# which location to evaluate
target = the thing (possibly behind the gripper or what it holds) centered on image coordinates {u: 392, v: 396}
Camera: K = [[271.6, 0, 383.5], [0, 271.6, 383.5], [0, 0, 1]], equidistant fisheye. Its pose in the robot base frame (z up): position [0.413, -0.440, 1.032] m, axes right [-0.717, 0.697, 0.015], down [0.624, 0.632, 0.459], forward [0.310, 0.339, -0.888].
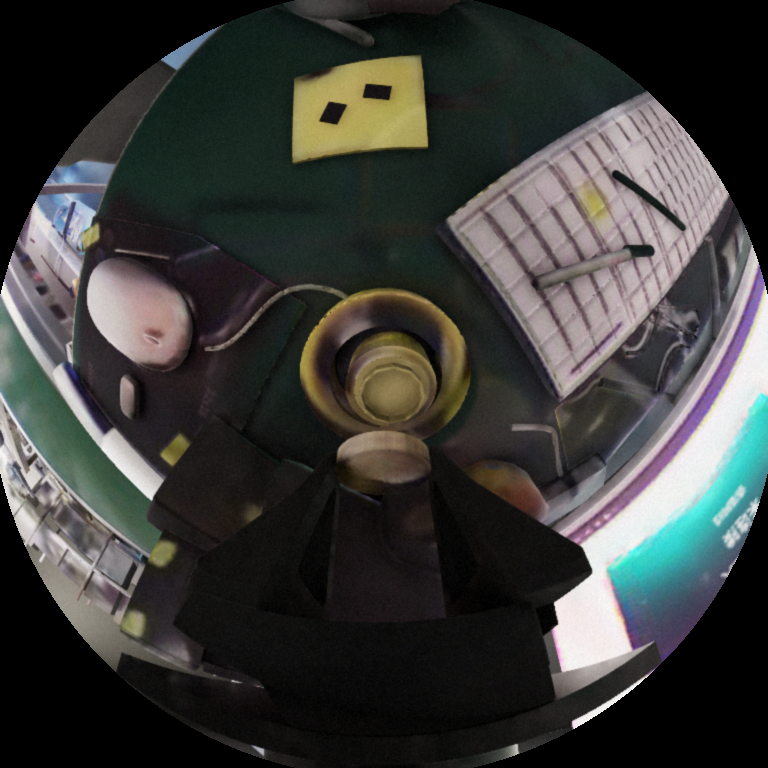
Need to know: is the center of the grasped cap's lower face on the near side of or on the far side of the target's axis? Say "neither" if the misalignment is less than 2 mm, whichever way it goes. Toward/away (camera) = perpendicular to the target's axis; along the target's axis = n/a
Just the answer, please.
Far side

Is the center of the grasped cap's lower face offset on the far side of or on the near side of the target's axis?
Far side

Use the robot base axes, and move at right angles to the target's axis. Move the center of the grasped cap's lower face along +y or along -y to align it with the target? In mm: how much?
-y, 4 mm

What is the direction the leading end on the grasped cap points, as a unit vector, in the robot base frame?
[-0.18, -0.19, -0.96]

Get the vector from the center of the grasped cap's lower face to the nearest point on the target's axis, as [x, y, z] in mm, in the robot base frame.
[-11.2, -4.2, 0.0]

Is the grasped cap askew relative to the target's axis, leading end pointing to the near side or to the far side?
Near side
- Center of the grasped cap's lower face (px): [383, 458]
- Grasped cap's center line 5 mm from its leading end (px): [383, 468]
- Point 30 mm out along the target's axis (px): [394, 432]
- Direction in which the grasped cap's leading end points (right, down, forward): [-0.02, -0.68, 0.74]
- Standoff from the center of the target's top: 35 mm
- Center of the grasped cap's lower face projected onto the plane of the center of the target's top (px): [382, 414]
